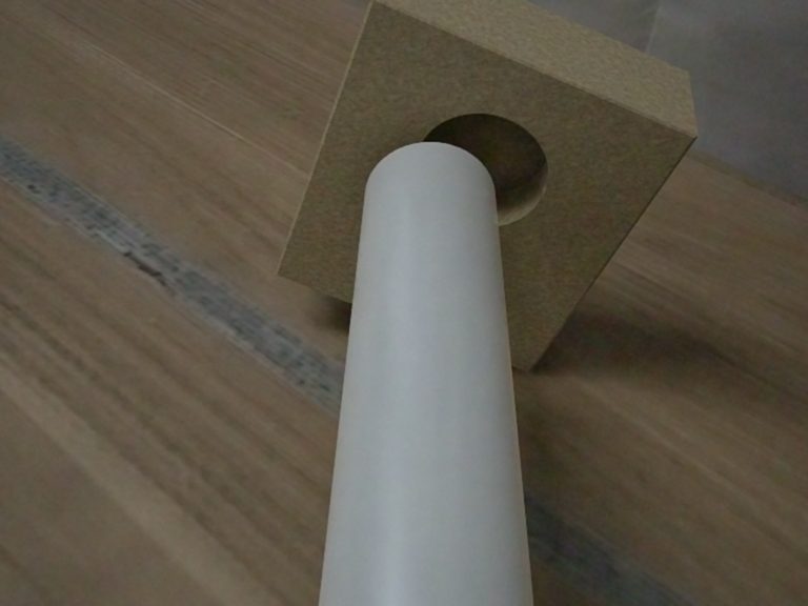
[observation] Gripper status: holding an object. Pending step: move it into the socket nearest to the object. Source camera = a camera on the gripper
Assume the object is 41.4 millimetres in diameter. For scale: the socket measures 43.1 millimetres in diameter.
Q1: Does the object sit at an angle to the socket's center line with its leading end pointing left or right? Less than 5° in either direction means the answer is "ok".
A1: left

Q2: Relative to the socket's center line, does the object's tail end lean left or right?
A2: right

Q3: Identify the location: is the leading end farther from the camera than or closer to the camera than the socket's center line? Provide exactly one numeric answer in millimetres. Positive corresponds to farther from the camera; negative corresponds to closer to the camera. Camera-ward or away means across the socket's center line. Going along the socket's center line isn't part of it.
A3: 6.2

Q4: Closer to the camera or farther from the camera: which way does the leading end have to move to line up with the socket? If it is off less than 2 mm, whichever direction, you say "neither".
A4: closer

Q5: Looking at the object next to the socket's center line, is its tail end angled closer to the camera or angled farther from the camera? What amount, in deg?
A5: 2° closer

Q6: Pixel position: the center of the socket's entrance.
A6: (480, 173)

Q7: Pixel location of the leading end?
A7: (429, 196)

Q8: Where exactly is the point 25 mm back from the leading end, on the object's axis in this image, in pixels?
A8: (429, 242)

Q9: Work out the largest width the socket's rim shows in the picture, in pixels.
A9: 134

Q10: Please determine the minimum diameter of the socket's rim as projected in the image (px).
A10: 113

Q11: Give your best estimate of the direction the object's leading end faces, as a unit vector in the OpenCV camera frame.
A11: [0.03, -0.65, 0.76]

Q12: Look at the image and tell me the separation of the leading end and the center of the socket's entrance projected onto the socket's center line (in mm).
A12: 9.7

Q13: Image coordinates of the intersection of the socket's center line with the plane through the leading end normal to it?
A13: (477, 190)

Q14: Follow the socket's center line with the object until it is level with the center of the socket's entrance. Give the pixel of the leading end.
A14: (434, 179)
